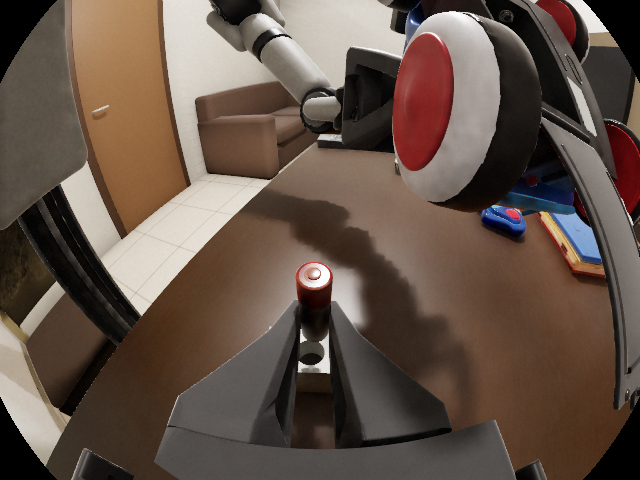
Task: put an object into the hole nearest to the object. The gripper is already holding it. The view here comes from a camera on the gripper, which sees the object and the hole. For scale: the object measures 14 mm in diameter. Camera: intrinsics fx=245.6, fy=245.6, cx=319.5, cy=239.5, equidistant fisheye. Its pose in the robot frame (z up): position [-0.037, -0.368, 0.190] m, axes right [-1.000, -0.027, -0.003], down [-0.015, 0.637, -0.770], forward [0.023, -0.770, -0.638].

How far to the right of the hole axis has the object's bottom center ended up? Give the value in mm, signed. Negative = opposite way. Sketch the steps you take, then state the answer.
Bottom at x=315, y=330, hole at x=310, y=352
Gap along the axis ≈ 27.2 mm
Pushed straight in, it lands at x=315, y=351
Its miss has a component of 5.6 px to the right
Scale that way ≈ 1.61 px/mm
Offset = 5.6 / 1.61 = 3.5 mm
So: 3.5
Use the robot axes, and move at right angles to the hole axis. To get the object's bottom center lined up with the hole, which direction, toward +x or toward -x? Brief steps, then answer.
Move to the right ≈ -3.5 mm, along [-0.99, -0.10, 0.00]
Move further from the camera ≈ -0.3 mm, along [0.10, -0.99, 0.00]
x: -3.5 × -0.99 + -0.3 × 0.1 = 3.4 mm
So: +x
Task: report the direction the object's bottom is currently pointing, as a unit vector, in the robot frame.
[0.01, -0.08, -1.00]
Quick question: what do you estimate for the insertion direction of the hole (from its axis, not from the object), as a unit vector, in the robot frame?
[0.00, 0.00, -1.00]
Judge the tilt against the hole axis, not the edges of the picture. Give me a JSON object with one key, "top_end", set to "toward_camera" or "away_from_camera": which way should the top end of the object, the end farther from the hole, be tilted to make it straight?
{"top_end": "away_from_camera"}
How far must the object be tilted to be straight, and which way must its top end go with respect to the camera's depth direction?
4 degrees, top end away from the camera
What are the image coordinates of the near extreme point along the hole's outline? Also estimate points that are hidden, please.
x=311, y=365
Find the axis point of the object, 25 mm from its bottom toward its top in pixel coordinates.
x=314, y=307
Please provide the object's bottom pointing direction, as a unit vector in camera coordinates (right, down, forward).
[-0.01, 0.72, 0.69]
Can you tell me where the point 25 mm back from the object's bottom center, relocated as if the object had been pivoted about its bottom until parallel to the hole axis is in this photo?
x=313, y=304
